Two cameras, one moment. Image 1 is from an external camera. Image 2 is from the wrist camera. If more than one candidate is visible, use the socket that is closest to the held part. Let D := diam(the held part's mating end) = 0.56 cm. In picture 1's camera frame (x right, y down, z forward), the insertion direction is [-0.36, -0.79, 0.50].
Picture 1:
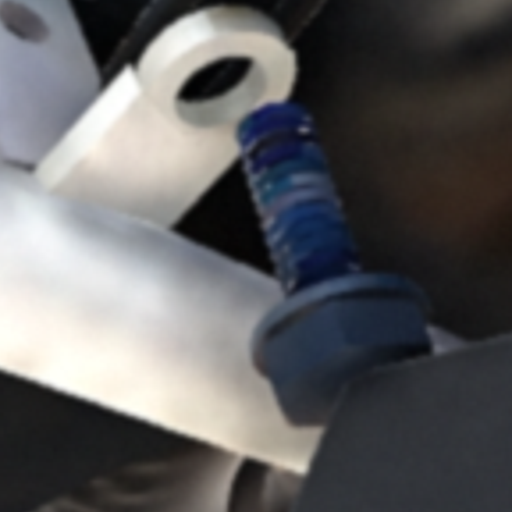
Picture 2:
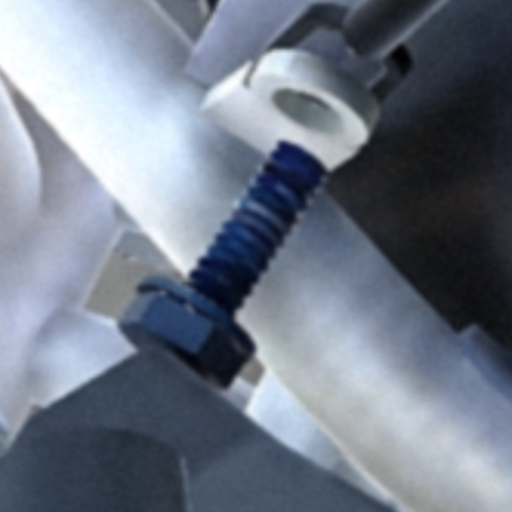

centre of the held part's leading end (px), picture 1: [273, 129]
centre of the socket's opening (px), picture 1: [222, 92]
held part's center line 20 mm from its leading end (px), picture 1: [350, 365]
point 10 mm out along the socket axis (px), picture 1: [271, 191]
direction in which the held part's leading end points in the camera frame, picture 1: [-0.23, -0.83, 0.51]
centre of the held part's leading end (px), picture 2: [302, 159]
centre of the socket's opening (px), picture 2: [308, 111]
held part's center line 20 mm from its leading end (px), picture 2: [181, 342]
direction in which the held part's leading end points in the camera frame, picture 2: [0.53, -0.75, 0.40]
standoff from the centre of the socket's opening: 5.2 mm
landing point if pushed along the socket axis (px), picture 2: [326, 112]
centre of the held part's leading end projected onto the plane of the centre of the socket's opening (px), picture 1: [247, 80]

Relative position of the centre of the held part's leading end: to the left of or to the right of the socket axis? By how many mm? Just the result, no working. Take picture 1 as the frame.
right, 2.2 mm

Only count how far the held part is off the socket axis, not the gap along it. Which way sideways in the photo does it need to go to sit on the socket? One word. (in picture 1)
left

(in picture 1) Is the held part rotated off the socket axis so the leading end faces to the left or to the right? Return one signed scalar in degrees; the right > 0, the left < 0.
+8

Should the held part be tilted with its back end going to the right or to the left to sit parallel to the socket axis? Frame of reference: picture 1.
right

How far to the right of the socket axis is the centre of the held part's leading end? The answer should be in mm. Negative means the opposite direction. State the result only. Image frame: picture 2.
+1.5

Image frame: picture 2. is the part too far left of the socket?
no
